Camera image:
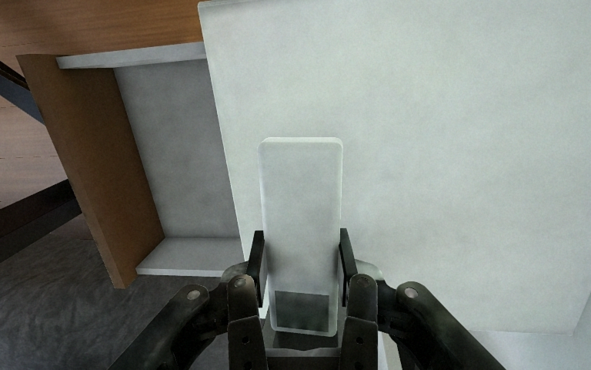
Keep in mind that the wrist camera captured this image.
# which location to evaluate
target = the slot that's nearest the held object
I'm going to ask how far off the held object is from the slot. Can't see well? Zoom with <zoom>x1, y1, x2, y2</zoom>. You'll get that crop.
<zoom>130, 50, 450, 370</zoom>
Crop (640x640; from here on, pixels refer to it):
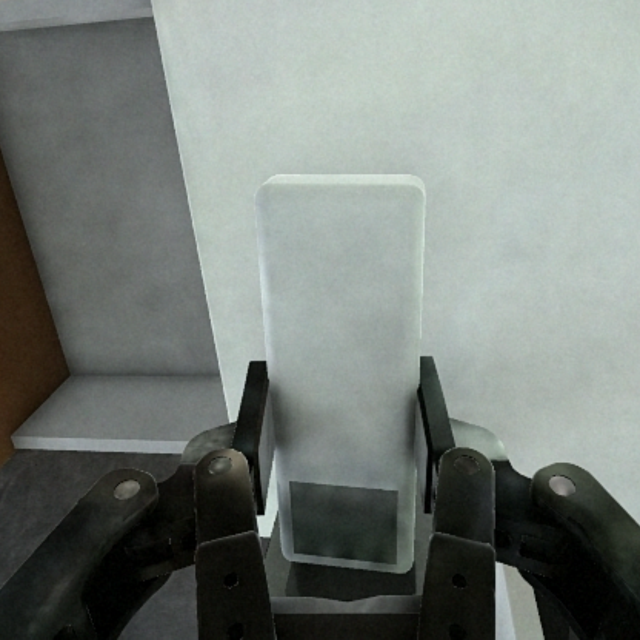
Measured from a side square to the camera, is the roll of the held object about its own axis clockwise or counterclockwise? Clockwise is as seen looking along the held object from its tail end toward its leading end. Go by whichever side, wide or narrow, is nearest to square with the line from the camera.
Clockwise
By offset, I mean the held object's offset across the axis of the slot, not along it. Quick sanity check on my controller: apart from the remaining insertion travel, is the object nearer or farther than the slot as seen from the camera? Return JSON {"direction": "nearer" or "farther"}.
{"direction": "farther"}
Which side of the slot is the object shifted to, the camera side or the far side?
The far side, 1.7 mm.
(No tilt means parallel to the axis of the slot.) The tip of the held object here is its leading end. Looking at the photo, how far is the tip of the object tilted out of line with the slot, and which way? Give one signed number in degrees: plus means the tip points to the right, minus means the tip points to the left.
-5°
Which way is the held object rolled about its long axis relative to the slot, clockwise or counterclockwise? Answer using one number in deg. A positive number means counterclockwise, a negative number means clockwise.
-1
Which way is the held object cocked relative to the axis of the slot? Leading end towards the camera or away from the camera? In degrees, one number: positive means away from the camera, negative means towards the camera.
-1
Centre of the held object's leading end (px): (348, 549)
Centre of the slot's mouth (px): (351, 577)
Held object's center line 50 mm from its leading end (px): (345, 420)
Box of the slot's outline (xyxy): [282, 550, 416, 608]
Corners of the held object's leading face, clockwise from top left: (294, 523), (411, 535), (409, 578), (283, 563)
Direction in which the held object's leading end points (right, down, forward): [0.03, 0.93, 0.36]
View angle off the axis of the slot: 39 degrees
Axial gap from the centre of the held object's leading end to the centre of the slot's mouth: 10.9 mm
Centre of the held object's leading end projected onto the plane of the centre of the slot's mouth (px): (351, 573)
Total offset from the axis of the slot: 1.8 mm
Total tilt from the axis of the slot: 5 degrees
